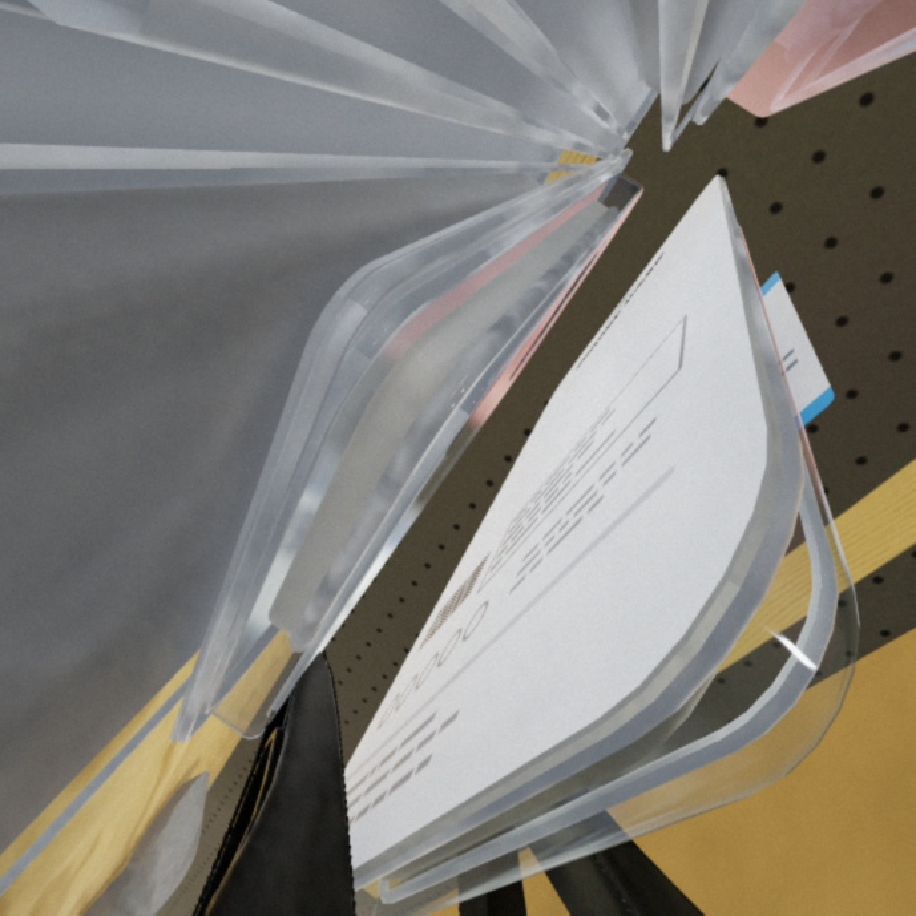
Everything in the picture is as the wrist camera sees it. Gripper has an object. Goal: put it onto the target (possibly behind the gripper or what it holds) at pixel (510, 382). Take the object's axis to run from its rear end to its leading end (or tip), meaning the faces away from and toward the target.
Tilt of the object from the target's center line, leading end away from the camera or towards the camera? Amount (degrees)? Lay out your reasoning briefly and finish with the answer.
If it were straight, the object would be seen about 96° from end-on
It's seen about 96° from end-on
Its rear end leans 96 - 96 = 0°
=> 0°
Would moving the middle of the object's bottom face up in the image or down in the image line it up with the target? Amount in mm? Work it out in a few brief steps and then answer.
Leading end at (576, 403), target at (510, 382)
Gap along the axis ≈ 16.8 mm
Pushed straight on, it lands at (521, 365)
Its miss has a component of 19.6 px up in the image
Scale that way ≈ 3.83 px/mm
Offset = 19.6 / 3.83 = 5.1 mm
=> 5.1 mm down
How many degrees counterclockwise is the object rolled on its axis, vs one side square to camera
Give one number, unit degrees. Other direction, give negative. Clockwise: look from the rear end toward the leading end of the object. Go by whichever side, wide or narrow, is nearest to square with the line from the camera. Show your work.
Across its leading end, its midline runs from (481, 522) to (726, 212)
Square to the camera, that would run from (459, 568) to (704, 221)
So it's rolled about 28° counterclockwise
=> 28
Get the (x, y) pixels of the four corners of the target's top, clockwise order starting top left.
(648, 184), (518, 375), (245, 760), (466, 418)
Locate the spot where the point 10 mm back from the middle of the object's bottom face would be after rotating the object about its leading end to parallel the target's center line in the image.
(609, 425)
